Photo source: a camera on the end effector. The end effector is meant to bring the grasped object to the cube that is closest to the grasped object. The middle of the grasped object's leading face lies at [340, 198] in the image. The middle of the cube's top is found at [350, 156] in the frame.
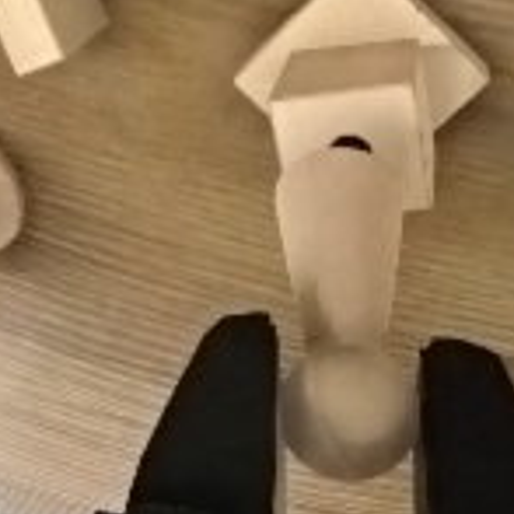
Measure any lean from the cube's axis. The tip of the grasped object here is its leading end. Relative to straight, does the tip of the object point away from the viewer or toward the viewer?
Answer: toward
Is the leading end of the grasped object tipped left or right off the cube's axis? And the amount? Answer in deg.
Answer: 9° left
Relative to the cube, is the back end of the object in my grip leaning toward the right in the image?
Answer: Yes
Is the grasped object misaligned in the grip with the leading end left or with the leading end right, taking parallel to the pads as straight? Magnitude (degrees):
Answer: 3° left
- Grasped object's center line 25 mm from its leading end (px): [343, 292]
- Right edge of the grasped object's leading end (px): [403, 206]
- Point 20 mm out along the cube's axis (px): [339, 203]
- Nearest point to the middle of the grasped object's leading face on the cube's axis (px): [340, 199]
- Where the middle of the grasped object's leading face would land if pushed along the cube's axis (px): [350, 154]
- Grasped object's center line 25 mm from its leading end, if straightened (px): [322, 272]
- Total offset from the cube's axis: 0.3 mm
